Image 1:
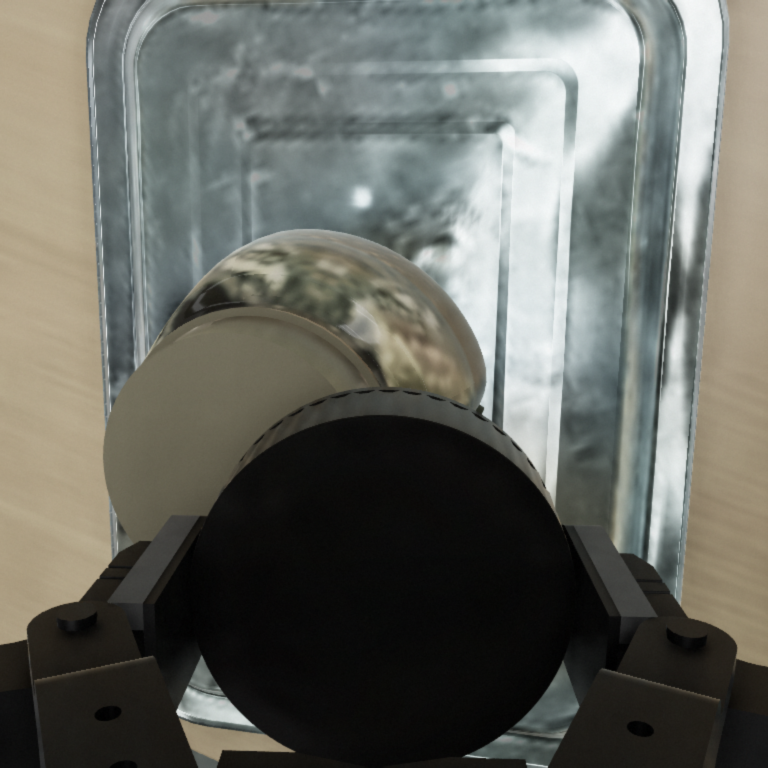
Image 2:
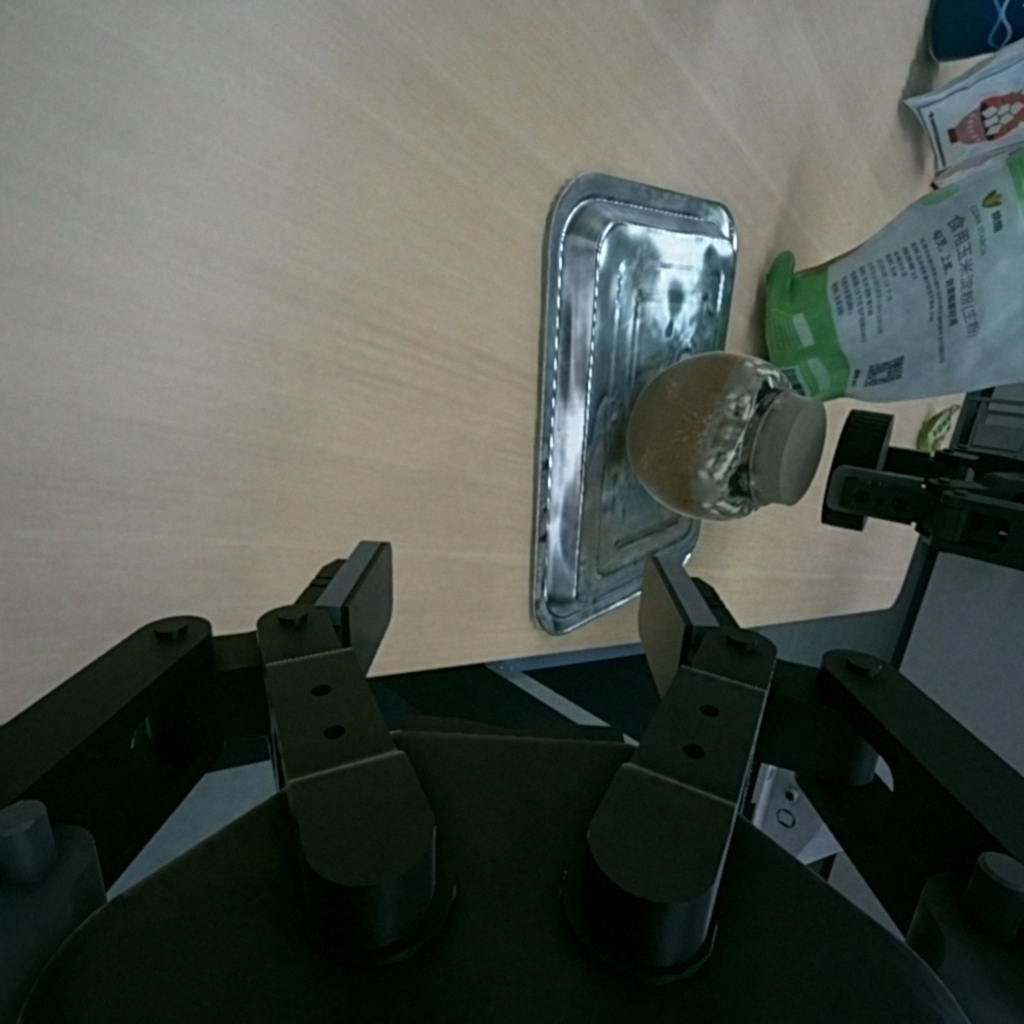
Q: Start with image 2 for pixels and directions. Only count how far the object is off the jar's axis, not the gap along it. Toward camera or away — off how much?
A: 34.2 mm away from the camera.
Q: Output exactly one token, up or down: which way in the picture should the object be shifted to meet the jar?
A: up
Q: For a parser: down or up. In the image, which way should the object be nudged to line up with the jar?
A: up
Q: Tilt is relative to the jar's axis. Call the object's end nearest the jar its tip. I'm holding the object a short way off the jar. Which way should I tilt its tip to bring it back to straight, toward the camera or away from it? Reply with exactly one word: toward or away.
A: away
